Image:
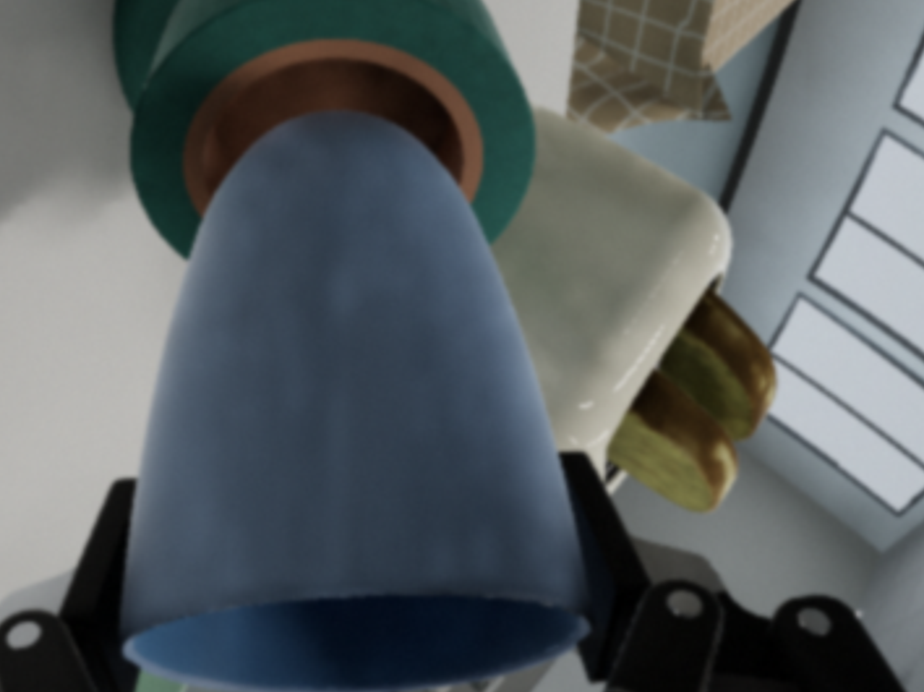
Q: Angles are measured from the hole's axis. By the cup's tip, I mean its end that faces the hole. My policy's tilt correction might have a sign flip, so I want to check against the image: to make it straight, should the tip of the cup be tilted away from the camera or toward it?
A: The tip should be tilted away from the camera.
